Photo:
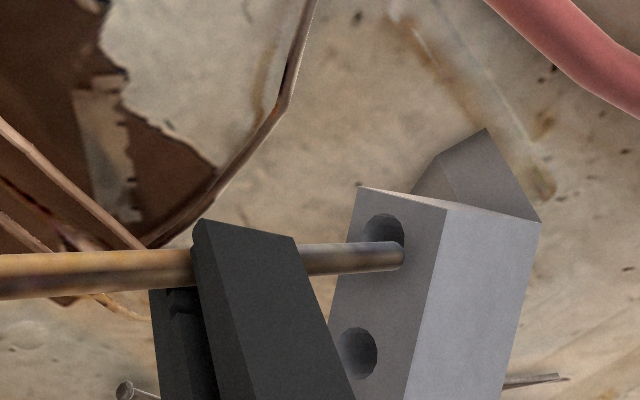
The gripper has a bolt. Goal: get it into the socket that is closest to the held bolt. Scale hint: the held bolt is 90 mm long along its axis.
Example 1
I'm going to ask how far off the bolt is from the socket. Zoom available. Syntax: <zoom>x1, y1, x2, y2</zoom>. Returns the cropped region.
<zoom>260, 150, 480, 370</zoom>
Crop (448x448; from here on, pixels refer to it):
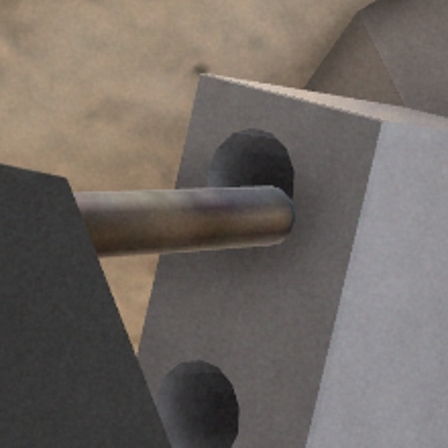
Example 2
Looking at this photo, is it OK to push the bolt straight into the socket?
No. Swing the bolt's rear end 4° up in the image and 3° towards the camera, pivoting on its leading end. Move the bolt 2.9 mm up in the image and 4.6 mm away from the camera. Then guide it straight in.
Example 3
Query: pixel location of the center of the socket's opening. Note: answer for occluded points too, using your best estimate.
(249, 182)
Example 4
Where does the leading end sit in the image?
(278, 215)
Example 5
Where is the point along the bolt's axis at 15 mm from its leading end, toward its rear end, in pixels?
(172, 221)
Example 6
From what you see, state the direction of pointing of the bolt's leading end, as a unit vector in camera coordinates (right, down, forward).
[0.70, 0.02, 0.72]
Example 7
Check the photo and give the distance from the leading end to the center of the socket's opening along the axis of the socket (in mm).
1.3
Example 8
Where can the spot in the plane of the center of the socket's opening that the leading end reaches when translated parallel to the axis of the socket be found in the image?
(286, 215)
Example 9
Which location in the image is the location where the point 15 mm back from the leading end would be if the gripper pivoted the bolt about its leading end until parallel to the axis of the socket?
(180, 209)
